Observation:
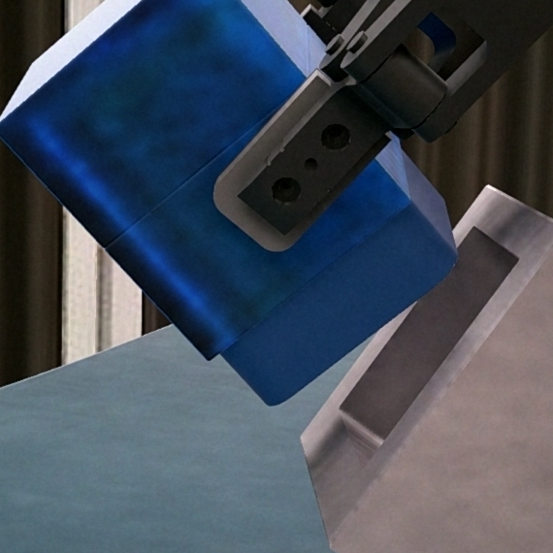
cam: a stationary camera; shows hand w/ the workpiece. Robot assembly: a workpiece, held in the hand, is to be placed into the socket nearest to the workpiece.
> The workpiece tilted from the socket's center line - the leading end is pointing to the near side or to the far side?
far side
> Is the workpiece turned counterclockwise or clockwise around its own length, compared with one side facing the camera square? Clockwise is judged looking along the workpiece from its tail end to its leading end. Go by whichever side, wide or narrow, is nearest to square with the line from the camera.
clockwise
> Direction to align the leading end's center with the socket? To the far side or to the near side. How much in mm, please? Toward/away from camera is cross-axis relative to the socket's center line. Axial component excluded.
near side, 0.4 mm
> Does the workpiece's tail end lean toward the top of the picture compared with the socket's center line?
yes
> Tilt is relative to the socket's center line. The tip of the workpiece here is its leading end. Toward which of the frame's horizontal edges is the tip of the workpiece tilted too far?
Toward the bottom edge
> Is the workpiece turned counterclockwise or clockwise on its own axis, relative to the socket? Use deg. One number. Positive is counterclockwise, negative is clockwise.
-11
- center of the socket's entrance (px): (421, 339)
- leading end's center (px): (359, 299)
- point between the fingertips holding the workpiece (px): (248, 174)
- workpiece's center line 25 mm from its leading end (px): (295, 227)
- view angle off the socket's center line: 77 degrees
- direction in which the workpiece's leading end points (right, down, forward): [0.64, 0.72, 0.28]
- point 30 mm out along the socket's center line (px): (326, 270)
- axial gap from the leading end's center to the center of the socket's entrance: 18.9 mm
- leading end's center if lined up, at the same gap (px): (362, 296)
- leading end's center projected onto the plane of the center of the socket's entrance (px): (419, 342)
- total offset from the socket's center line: 1.1 mm
